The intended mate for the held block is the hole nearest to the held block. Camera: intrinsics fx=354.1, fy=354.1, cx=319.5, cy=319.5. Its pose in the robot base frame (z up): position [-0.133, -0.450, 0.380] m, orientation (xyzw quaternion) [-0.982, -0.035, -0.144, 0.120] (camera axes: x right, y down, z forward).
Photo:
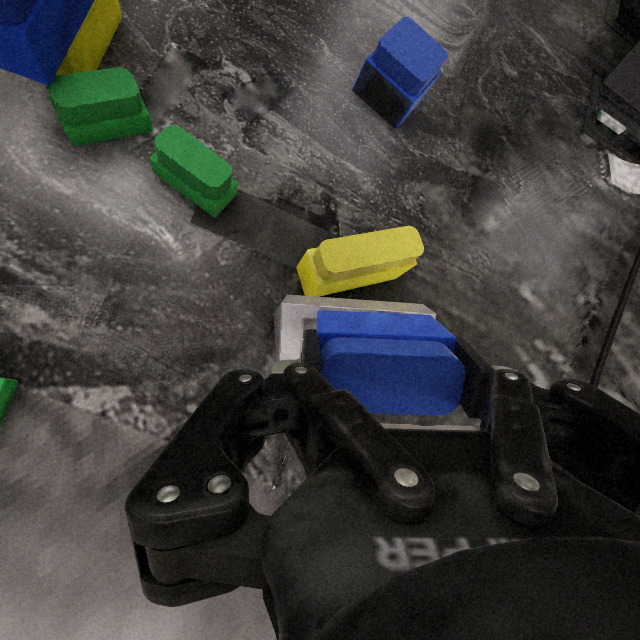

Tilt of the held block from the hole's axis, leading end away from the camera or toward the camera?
toward
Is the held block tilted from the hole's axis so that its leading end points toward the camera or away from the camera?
toward
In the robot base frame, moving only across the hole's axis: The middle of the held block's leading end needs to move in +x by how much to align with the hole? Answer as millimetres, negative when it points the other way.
-7.0
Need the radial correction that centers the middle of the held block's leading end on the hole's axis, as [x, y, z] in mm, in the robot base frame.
[-7.0, -10.2, -7.7]
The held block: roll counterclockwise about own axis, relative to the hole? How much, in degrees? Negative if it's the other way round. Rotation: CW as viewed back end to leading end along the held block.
1
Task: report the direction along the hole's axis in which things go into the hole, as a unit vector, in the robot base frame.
[0.27, 0.46, -0.85]
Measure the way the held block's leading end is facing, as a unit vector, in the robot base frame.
[0.23, 0.51, -0.83]
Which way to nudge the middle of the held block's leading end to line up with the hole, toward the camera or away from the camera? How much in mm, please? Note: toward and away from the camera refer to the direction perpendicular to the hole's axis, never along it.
away, 7.8 mm
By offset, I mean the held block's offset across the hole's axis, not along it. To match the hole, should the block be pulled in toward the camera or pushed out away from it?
Pushed out
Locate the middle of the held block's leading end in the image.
(372, 339)
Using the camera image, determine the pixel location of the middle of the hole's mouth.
(352, 347)
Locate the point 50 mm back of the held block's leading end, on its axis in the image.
(389, 378)
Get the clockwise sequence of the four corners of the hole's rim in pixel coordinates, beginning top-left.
(301, 317), (408, 325), (401, 376), (298, 369)
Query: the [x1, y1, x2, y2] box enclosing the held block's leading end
[314, 309, 431, 367]
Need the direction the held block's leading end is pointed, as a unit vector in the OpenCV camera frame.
[-0.01, -0.28, 0.96]
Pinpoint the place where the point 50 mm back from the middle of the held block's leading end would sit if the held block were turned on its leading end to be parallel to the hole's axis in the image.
(386, 372)
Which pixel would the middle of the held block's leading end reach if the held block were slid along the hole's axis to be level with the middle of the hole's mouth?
(368, 330)
